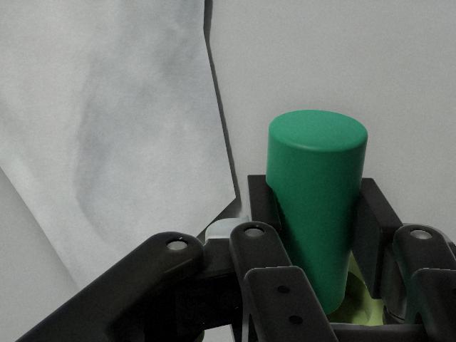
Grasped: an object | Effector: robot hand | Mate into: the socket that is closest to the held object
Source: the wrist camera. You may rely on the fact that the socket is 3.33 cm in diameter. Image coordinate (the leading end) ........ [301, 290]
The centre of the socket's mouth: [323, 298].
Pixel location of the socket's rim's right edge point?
[372, 306]
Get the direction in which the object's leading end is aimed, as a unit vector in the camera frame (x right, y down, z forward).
[-0.01, 0.88, 0.47]
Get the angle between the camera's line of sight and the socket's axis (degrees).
41°
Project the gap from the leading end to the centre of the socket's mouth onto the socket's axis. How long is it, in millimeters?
1.9 mm
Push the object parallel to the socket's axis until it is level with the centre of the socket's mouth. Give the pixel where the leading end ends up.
[301, 294]
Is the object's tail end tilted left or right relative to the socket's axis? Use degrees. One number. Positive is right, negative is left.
-1
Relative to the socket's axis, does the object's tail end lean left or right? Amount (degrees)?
left, 1°
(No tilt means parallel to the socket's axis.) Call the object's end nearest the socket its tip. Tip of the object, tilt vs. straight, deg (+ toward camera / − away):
8°
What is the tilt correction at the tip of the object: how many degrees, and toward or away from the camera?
8° away from the camera
